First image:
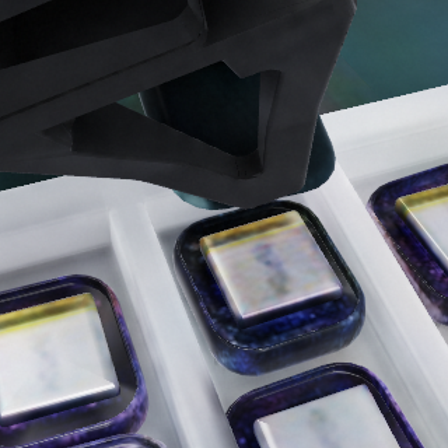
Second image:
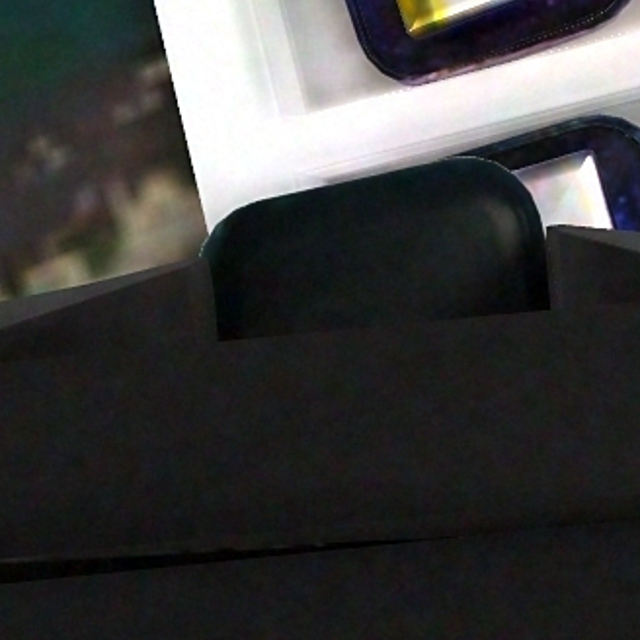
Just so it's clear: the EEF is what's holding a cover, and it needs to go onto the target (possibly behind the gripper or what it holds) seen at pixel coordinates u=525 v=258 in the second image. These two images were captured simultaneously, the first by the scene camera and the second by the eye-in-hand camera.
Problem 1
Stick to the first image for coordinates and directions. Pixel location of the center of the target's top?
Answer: (269, 259)

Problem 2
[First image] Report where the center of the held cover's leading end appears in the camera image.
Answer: (234, 120)

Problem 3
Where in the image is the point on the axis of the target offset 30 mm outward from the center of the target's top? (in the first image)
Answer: (267, 165)

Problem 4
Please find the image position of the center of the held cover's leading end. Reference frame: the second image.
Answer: (384, 322)

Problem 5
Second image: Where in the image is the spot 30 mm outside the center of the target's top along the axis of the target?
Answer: (491, 276)

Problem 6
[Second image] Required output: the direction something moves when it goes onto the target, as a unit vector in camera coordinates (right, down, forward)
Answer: [0.20, 0.05, 0.98]

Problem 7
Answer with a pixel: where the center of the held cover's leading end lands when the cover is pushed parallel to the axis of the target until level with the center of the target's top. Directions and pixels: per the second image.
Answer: (436, 295)

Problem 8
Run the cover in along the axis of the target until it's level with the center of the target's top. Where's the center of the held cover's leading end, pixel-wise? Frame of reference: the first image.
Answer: (240, 222)

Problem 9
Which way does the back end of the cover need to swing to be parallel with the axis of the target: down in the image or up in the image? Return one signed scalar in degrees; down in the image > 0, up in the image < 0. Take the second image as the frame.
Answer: +5

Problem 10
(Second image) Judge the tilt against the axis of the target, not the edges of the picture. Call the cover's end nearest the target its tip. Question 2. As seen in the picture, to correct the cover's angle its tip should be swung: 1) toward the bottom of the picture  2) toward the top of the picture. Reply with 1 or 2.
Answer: 2

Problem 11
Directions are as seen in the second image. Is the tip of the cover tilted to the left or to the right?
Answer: The tip is tilted to the left.

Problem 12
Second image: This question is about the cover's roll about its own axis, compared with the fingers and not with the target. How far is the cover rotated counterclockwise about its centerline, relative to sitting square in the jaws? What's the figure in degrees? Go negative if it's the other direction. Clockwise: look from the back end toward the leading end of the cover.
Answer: +7

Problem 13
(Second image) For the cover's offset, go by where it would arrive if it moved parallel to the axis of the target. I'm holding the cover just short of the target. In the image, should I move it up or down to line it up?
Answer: up

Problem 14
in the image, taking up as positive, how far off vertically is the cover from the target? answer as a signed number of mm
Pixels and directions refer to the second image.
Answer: -6.0 mm

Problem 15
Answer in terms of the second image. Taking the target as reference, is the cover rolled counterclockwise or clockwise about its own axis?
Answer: Clockwise

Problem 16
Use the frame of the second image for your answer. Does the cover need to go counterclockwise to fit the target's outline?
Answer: Yes

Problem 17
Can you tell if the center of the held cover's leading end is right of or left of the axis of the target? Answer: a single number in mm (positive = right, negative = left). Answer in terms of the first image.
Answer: -6.8

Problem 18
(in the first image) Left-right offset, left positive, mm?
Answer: 6.8 mm
